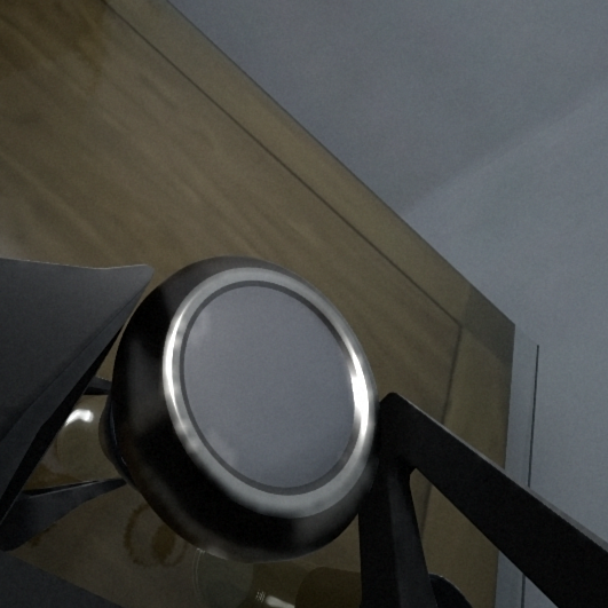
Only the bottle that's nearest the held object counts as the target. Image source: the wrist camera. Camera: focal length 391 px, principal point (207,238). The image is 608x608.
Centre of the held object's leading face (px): (248,386)
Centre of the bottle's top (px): (184,413)
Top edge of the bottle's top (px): (167,339)
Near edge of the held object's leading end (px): (113,426)
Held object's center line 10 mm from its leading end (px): (269,376)
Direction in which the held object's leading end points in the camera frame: [-0.37, 0.52, 0.77]
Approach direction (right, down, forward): [-0.41, 0.46, 0.79]
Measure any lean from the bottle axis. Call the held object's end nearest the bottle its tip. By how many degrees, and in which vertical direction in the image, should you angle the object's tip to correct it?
4° up
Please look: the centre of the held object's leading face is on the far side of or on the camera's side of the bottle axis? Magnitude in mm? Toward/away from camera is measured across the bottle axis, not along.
Camera's side, 12 mm
